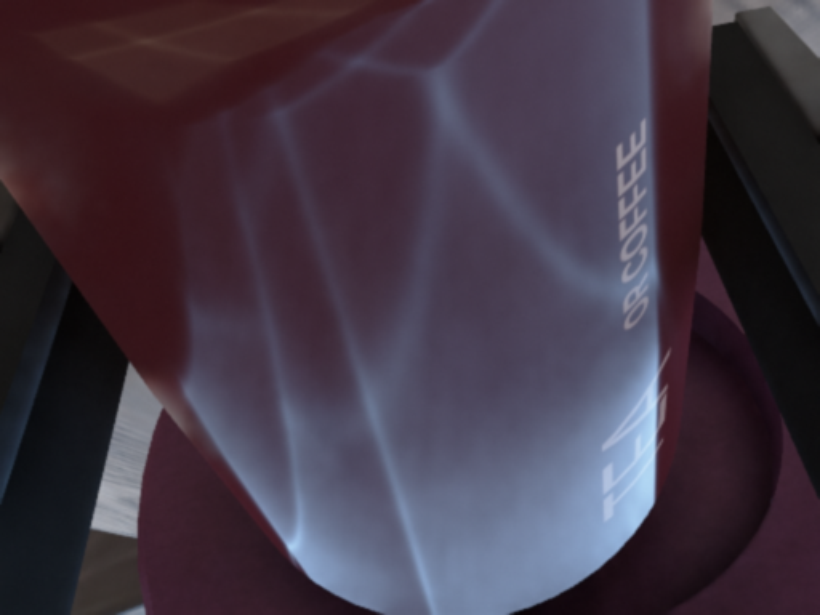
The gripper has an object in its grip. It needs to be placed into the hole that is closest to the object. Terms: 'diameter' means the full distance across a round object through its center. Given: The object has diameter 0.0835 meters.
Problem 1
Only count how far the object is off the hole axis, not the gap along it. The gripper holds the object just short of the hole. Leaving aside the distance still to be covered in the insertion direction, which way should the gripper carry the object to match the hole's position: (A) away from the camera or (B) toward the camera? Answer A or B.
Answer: A
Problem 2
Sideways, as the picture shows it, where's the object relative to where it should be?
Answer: Too far left
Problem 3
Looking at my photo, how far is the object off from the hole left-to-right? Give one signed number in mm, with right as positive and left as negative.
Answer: -17 mm
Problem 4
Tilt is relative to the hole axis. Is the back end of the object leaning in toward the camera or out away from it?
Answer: toward
